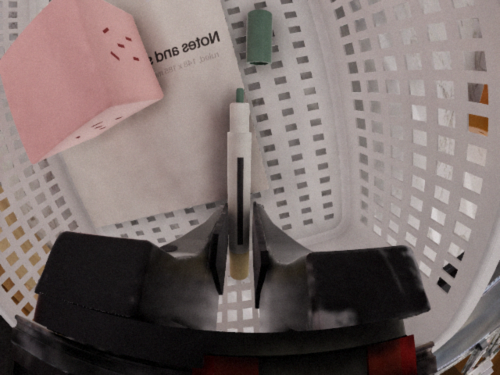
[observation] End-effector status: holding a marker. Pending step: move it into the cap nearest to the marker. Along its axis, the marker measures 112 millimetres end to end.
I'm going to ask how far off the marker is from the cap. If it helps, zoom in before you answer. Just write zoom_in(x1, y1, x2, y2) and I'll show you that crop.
zoom_in(170, 40, 290, 160)
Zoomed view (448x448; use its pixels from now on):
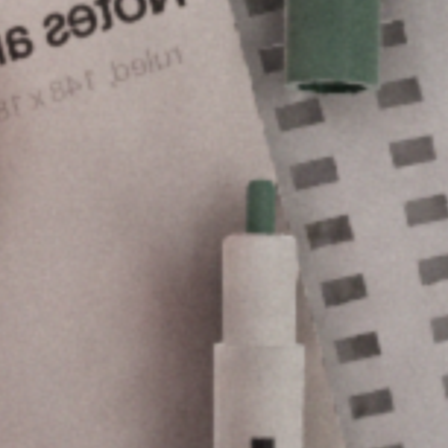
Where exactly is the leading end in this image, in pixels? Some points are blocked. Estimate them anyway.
(261, 177)
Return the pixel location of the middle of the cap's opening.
(332, 87)
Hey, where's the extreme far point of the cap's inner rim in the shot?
(330, 92)
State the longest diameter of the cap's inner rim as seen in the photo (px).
72 px
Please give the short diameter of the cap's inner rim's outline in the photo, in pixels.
11 px
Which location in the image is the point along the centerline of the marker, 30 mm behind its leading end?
(258, 394)
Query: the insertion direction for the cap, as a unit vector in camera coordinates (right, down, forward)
[0.02, -0.94, -0.35]
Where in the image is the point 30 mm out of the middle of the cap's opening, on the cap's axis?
(328, 288)
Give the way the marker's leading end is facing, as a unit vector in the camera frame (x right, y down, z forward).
[0.02, -0.95, -0.31]
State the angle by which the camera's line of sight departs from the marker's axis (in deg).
83.9°
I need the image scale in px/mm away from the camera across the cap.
1.1
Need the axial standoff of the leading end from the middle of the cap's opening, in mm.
14.2 mm
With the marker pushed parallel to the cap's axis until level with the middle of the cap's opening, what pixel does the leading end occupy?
(262, 76)
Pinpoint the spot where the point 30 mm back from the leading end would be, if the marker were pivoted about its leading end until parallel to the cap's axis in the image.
(259, 392)
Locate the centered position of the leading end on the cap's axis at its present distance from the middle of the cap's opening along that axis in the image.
(330, 182)
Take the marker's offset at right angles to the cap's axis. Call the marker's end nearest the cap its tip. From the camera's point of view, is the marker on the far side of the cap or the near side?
The near side
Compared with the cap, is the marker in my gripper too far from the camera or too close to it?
It's too close to the camera.
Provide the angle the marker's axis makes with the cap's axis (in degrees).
2.7°
